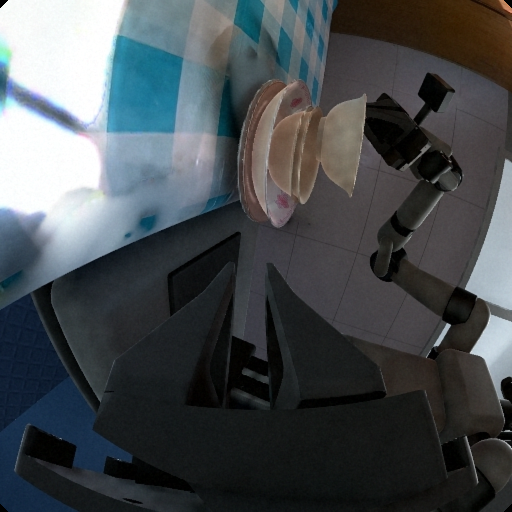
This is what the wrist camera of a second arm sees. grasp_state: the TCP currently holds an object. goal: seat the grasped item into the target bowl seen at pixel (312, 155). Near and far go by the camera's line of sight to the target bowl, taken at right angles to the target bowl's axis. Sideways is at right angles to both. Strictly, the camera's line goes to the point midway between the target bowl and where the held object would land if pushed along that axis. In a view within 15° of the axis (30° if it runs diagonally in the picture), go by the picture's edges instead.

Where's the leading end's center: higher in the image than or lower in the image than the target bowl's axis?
Higher

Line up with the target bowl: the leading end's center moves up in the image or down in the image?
Down

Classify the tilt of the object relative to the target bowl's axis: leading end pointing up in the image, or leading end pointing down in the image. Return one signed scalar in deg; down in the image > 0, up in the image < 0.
2

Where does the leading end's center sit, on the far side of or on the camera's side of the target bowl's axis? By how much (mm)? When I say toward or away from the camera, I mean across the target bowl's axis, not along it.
Unclear from this view: somewhere between 23.0 mm to the camera's side and 2.0 mm to the far side. I'd look again from closer, or from another side.
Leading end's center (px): [319, 138]
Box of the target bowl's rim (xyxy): [299, 109, 322, 199]
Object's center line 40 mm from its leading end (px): [356, 145]
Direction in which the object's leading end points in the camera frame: [-0.93, -0.23, 0.29]
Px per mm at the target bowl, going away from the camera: 0.2
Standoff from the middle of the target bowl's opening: 6.2 mm
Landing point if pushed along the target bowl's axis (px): [314, 137]
